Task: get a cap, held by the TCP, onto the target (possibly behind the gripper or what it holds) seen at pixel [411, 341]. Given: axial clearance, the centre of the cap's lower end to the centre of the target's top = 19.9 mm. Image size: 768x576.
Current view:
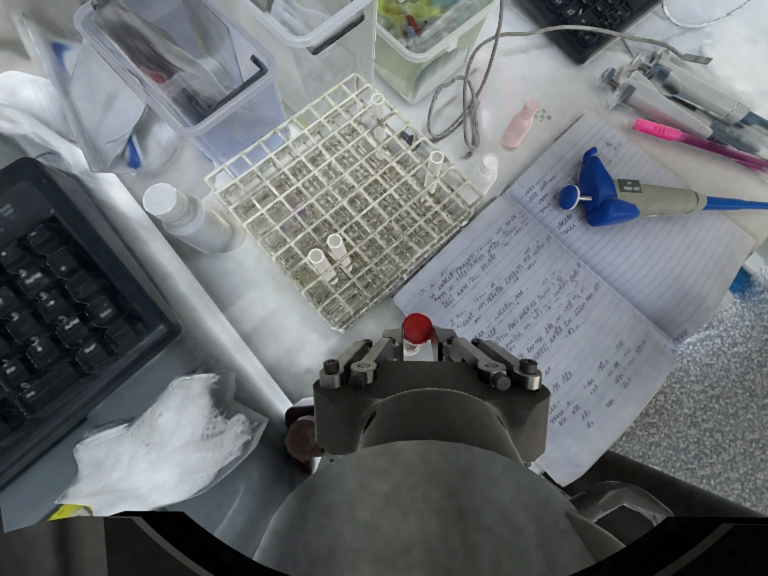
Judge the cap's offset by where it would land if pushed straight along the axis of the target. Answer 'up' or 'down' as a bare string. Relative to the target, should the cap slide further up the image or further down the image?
down

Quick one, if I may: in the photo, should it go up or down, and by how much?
Down, 7 mm
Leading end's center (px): [416, 330]
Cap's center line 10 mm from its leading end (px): [416, 328]
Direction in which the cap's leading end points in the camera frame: [0.08, 0.26, 0.96]
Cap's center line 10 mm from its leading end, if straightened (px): [418, 329]
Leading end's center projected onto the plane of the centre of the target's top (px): [413, 332]
